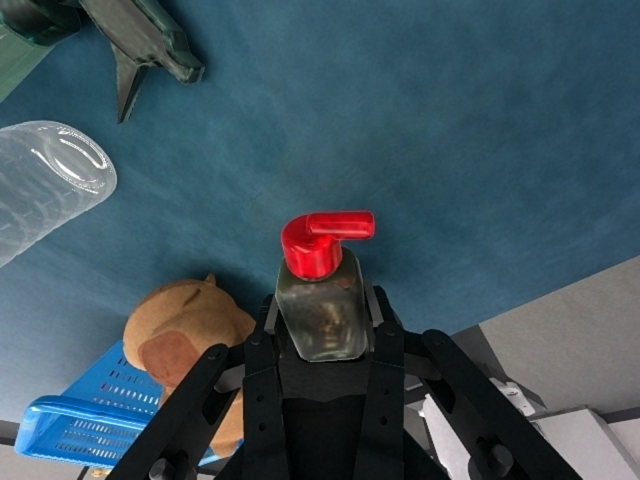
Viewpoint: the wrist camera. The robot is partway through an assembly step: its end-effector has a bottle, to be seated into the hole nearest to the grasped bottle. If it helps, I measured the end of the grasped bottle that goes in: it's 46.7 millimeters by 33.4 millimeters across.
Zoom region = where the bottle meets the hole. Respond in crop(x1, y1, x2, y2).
crop(150, 210, 420, 480)
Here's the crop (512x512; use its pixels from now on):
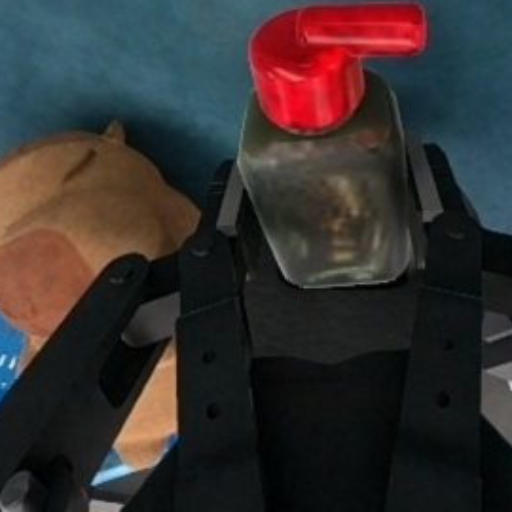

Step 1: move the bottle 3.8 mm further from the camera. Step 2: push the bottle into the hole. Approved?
Not yet. Swing the bottle's rear end 5 degrees to the right, pivoting on its leading end. Turn it 2 degrees clockwise, as seen from its rear end. Then make that move, and guide it straight in.

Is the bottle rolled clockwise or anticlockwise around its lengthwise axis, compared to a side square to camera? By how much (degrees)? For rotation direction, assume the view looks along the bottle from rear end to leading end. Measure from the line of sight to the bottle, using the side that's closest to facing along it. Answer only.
9 degrees clockwise
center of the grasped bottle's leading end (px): (344, 243)
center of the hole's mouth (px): (344, 238)
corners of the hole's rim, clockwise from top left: (282, 196), (405, 194), (418, 289), (271, 289)
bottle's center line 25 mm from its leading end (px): (336, 206)
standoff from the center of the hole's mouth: 3.4 mm
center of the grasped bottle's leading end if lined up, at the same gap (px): (343, 233)
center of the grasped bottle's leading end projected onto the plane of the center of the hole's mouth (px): (345, 247)
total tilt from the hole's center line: 5 degrees
